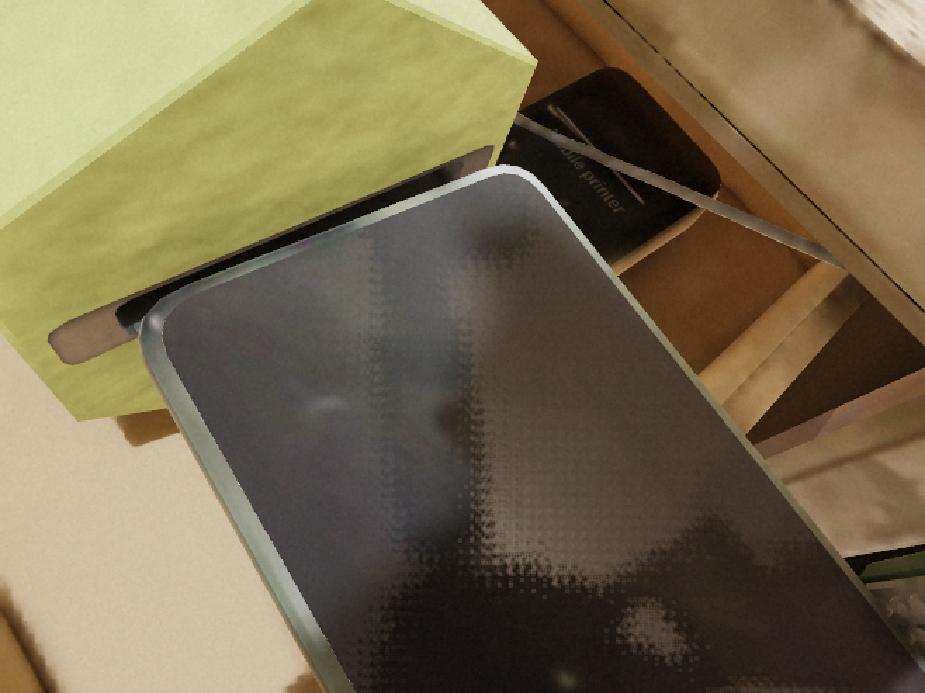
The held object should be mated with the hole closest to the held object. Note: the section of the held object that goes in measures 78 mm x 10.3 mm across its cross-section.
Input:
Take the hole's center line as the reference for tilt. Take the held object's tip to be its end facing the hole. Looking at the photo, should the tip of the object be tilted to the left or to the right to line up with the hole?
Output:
To the left.
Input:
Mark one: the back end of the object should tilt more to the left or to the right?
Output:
right
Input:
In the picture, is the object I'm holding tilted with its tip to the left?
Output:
No
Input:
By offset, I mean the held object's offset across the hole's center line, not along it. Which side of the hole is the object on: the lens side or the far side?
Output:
the lens side
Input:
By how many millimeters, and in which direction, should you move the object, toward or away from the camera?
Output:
18.8 mm away from the camera
